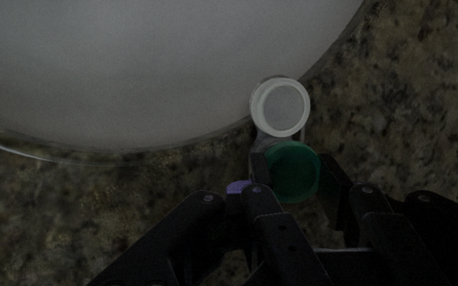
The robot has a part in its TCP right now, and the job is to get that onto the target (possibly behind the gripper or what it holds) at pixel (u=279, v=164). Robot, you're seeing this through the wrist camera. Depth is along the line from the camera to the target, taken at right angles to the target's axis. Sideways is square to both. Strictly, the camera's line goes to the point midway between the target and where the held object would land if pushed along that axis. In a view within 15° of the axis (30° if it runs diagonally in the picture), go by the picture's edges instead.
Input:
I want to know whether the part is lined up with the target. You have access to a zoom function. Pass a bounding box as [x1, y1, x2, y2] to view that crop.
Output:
[230, 100, 340, 210]
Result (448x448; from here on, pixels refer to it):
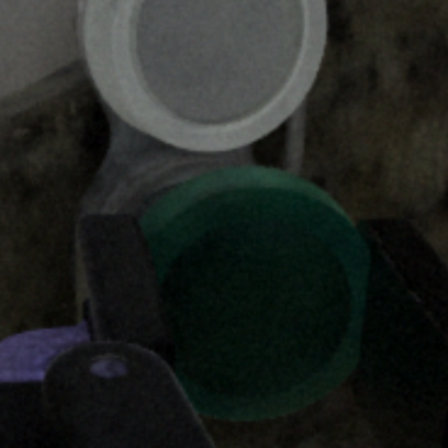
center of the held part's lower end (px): [240, 279]
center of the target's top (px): [201, 261]
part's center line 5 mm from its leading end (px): [247, 296]
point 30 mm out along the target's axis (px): [317, 333]
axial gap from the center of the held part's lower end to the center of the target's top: 10.3 mm
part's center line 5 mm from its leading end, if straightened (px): [258, 291]
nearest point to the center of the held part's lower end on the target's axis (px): [237, 283]
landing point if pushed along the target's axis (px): [204, 258]

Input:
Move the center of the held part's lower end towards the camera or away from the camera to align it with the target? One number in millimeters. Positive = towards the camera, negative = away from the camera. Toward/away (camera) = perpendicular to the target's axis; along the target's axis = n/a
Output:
0.1

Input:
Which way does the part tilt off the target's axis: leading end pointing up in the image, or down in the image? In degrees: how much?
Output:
15 degrees up

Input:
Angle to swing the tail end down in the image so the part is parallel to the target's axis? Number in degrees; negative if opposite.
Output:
-15

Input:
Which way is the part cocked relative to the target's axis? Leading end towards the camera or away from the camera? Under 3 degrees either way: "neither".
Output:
away
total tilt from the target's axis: 18 degrees
